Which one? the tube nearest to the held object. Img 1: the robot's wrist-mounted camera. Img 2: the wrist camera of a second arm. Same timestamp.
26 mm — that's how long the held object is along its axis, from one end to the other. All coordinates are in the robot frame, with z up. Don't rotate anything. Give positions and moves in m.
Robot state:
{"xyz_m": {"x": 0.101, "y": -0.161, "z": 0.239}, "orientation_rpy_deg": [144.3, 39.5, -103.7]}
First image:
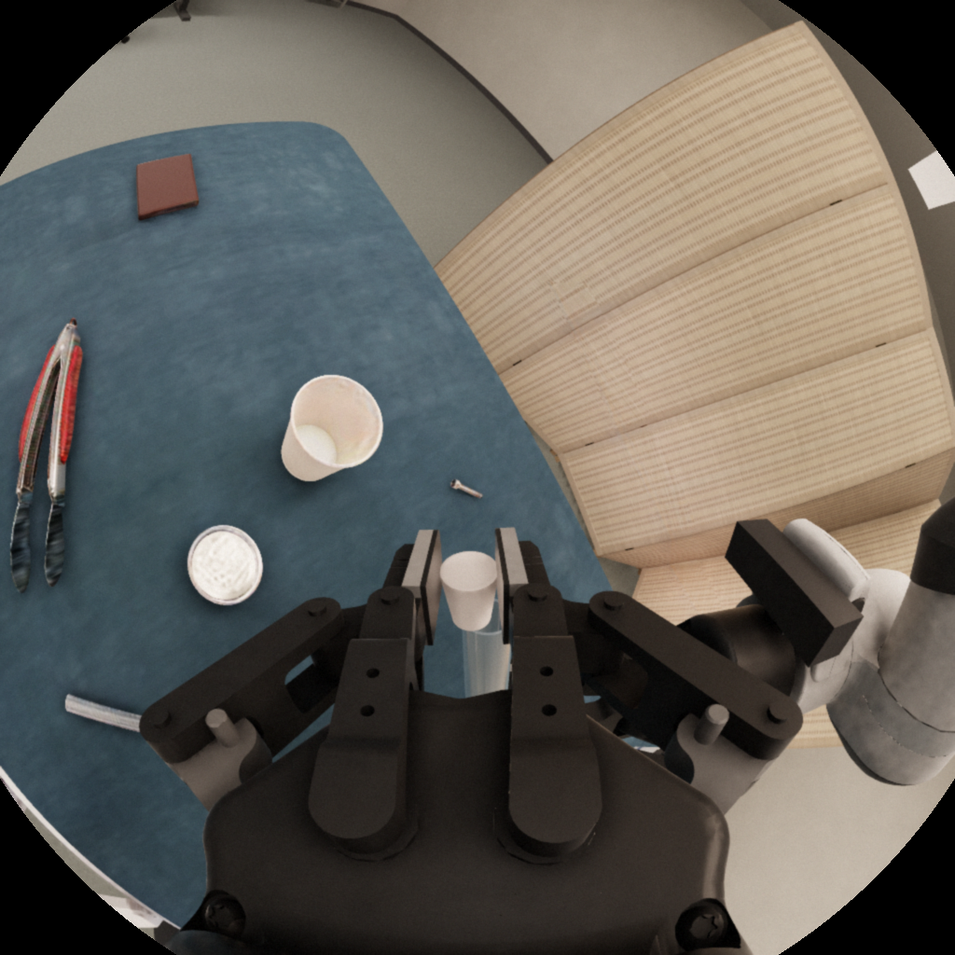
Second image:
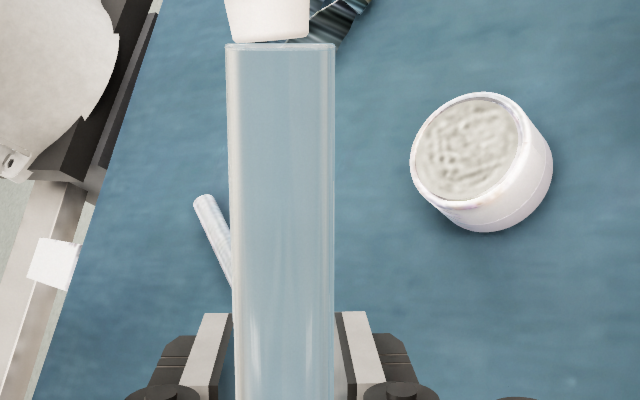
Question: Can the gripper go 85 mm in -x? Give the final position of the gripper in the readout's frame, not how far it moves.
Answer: {"x": 0.016, "y": -0.161, "z": 0.239}
